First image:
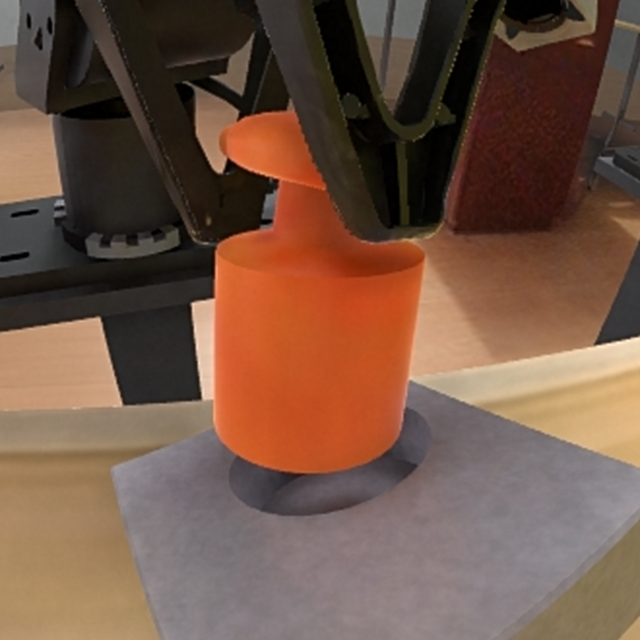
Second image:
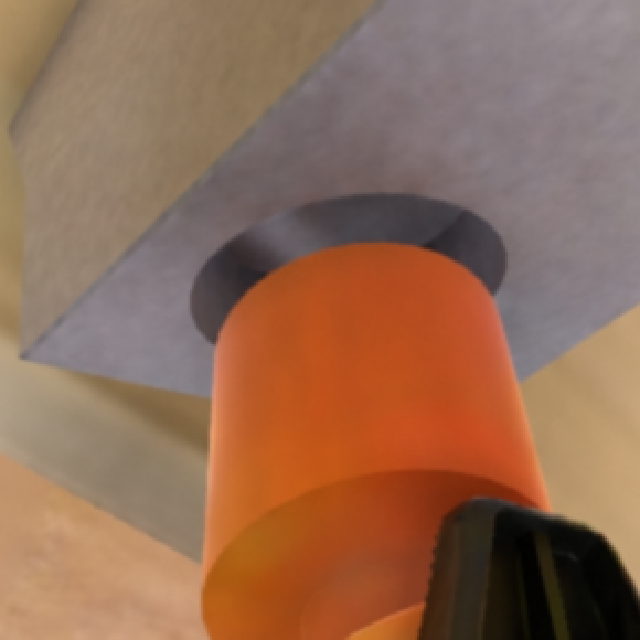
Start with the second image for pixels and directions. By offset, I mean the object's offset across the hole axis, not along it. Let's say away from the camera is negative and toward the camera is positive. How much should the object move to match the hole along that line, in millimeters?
+2.1 mm
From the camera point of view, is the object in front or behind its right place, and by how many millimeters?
Behind, 2.1 mm
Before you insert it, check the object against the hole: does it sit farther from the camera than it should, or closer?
Farther
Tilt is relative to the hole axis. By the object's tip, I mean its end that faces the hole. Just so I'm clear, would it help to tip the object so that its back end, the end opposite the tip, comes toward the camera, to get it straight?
No
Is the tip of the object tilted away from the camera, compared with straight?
Yes
